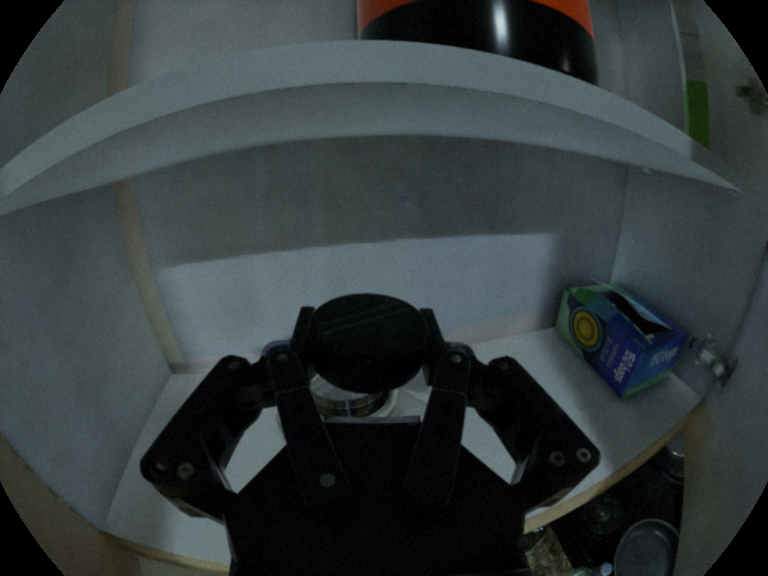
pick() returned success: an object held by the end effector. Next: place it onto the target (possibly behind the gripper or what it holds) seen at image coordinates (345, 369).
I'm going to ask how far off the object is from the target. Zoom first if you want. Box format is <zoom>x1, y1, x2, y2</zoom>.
<zoom>250, 220, 530, 500</zoom>
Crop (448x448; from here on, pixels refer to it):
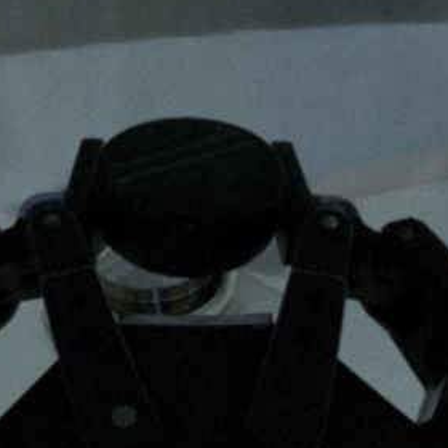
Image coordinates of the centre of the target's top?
(152, 239)
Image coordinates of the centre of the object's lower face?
(187, 213)
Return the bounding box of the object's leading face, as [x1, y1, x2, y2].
[98, 163, 276, 279]
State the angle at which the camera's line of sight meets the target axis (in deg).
50°
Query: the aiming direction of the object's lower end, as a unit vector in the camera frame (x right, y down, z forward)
[-0.05, 0.89, 0.46]
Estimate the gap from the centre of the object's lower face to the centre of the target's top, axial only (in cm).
1.4 cm
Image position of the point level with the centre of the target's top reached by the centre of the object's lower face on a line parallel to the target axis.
(190, 248)
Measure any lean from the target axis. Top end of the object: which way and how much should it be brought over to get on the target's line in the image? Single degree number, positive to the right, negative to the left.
-4°
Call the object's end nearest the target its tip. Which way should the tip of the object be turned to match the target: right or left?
Right
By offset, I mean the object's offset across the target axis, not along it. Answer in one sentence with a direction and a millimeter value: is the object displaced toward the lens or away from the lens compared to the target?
It is displaced 6 mm toward the lens.
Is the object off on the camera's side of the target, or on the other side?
the camera's side
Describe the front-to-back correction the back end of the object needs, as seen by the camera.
Leaning away from the camera
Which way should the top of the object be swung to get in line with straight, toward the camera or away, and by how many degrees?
Away from the camera, 3°
